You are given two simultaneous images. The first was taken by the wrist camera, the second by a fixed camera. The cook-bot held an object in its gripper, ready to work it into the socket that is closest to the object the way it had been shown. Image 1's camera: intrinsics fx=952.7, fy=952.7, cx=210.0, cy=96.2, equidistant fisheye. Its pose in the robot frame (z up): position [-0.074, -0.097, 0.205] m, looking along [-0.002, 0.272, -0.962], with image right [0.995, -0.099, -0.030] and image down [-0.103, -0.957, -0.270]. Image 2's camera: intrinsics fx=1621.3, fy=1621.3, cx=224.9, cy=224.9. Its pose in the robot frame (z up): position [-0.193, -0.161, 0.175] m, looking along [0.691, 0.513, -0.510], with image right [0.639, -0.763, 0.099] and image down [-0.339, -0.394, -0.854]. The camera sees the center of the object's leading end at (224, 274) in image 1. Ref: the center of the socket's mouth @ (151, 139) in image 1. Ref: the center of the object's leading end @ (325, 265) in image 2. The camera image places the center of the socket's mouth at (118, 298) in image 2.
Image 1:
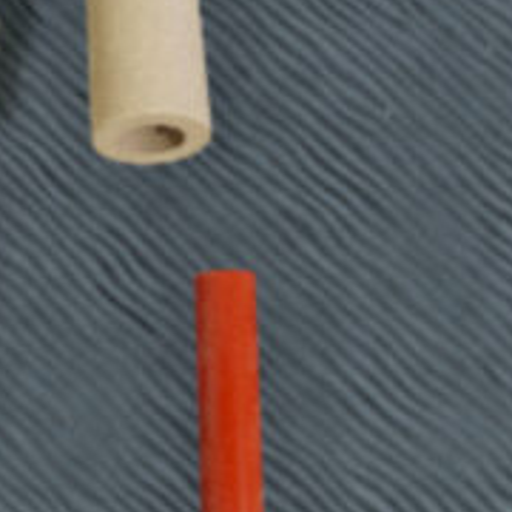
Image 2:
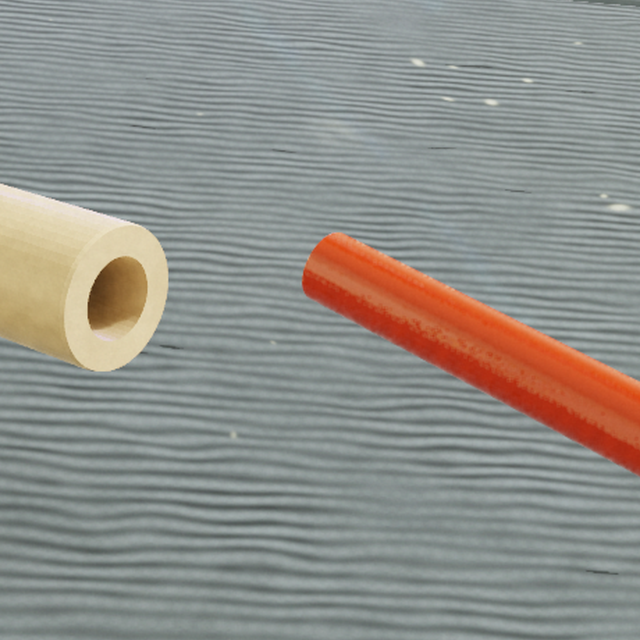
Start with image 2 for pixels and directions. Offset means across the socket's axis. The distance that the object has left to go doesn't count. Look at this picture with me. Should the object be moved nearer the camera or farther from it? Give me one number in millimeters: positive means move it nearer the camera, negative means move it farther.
+3 mm
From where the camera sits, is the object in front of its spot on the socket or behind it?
behind
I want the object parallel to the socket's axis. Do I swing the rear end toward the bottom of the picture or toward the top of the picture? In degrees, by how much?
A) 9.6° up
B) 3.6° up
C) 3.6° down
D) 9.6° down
A
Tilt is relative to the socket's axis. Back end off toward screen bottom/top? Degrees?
Toward screen bottom, 9.6°
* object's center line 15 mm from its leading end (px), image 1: (228, 397)
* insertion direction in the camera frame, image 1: [-0.09, -0.89, 0.46]
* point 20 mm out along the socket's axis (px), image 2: (264, 348)
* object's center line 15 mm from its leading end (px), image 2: (444, 327)
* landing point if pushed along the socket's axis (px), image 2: (164, 218)
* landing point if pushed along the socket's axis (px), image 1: (208, 113)
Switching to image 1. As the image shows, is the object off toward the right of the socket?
Yes
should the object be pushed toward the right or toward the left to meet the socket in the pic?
toward the left
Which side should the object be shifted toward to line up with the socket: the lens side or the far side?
the far side
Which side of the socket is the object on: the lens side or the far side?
the lens side
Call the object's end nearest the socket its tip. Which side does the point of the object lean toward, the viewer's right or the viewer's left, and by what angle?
The viewer's right, 3.6°
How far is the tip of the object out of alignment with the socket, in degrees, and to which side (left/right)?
3.6 degrees, right
